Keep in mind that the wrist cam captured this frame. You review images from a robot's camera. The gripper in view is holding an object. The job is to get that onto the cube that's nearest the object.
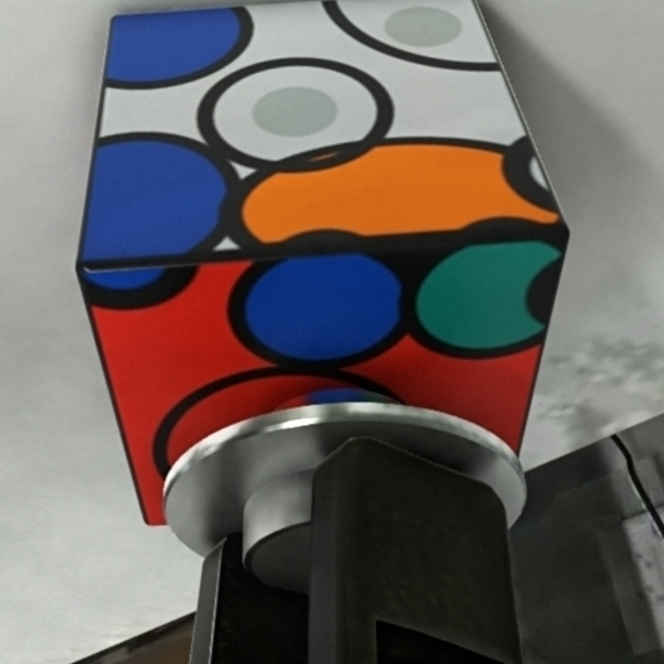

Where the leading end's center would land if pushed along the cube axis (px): (335, 408)
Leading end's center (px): (338, 429)
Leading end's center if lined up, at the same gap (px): (328, 426)
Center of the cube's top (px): (326, 404)

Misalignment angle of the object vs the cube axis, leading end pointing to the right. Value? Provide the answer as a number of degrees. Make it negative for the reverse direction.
3

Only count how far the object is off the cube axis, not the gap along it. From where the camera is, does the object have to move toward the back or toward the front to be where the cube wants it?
front

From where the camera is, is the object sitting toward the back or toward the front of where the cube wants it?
back
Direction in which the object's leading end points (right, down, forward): [-0.01, -0.76, 0.65]
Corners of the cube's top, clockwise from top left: (71, 267), (575, 232), (511, 504), (143, 530)

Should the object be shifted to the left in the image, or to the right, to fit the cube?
It should be shifted to the left.

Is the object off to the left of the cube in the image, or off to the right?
It's off to the right.

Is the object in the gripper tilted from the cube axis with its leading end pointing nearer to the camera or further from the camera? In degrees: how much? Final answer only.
Nearer, 5°
